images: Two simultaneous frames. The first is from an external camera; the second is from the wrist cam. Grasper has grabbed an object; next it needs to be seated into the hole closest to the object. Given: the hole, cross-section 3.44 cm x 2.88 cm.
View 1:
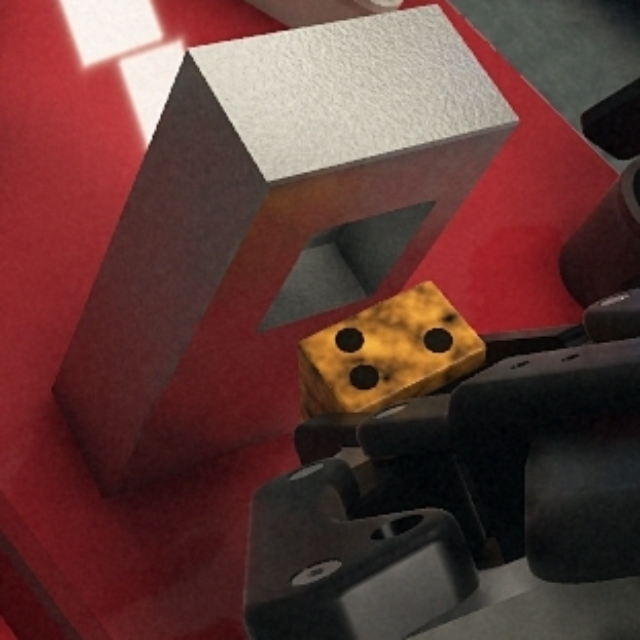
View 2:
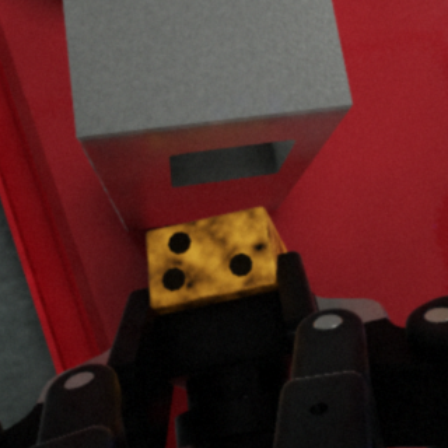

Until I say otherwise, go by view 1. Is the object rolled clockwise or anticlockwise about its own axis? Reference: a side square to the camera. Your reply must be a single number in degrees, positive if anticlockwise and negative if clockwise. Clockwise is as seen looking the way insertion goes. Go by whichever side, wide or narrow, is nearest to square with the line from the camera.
-21.7

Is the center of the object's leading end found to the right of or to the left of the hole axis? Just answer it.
Left

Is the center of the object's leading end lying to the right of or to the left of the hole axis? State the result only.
Left

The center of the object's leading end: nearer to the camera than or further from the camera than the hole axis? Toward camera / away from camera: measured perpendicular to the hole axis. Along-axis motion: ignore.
Further

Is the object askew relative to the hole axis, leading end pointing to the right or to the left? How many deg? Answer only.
6.1° left

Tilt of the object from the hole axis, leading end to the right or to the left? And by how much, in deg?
6.1° left

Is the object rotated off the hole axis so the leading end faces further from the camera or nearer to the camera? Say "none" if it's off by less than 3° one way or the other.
Further

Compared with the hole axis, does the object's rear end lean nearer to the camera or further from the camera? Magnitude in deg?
12.7° nearer

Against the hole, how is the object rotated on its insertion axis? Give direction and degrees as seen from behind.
Anticlockwise 15.5°

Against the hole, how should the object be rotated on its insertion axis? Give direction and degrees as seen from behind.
Clockwise 15.5°
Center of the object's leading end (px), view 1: (362, 363)
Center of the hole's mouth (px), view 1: (345, 267)
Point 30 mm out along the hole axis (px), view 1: (425, 399)
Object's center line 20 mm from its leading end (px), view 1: (422, 441)
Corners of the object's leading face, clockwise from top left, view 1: (295, 340), (429, 276), (422, 383), (299, 445)
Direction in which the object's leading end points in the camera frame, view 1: [-0.50, -0.63, 0.59]
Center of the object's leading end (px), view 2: (221, 240)
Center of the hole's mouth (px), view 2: (229, 165)
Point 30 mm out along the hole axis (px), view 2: (248, 287)
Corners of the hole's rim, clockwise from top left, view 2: (169, 155), (297, 138), (277, 173), (171, 187)
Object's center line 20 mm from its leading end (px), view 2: (231, 320)
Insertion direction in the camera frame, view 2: [-0.17, -0.96, 0.24]
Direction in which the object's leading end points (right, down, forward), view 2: [-0.17, -0.87, 0.47]
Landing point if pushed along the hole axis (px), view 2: (211, 172)
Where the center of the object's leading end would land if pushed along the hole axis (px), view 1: (317, 287)
